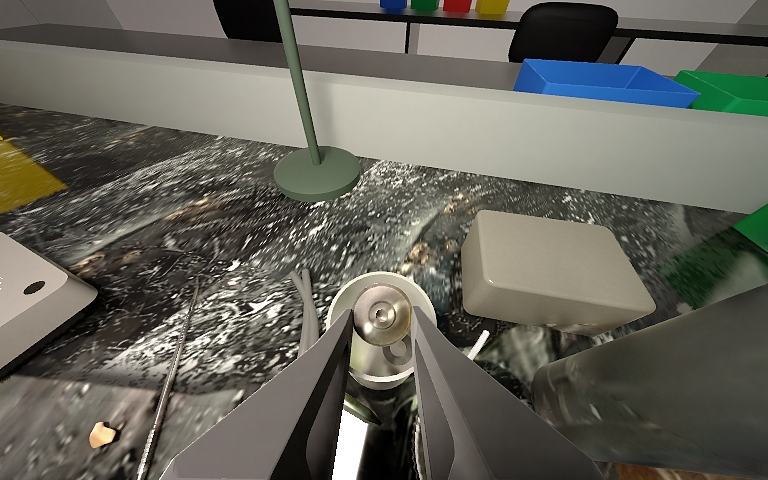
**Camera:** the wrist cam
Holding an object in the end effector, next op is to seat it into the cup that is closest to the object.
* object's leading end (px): (382, 312)
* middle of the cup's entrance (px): (381, 318)
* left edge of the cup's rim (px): (330, 316)
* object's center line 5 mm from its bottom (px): (382, 314)
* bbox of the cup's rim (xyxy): [330, 274, 433, 376]
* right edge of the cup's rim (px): (433, 320)
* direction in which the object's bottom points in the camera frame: [0.00, 0.12, 0.99]
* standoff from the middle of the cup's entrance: 9 mm
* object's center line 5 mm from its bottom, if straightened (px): (382, 308)
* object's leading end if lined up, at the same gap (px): (382, 311)
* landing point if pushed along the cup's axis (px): (381, 319)

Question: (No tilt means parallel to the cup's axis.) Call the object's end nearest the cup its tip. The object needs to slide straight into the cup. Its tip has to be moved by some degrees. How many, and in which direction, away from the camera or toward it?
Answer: 33.3 degrees, toward the camera.

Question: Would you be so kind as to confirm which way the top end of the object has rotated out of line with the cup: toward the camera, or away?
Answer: Toward

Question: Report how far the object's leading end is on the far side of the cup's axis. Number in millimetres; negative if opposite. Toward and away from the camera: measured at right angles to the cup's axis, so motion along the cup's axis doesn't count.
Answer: 0
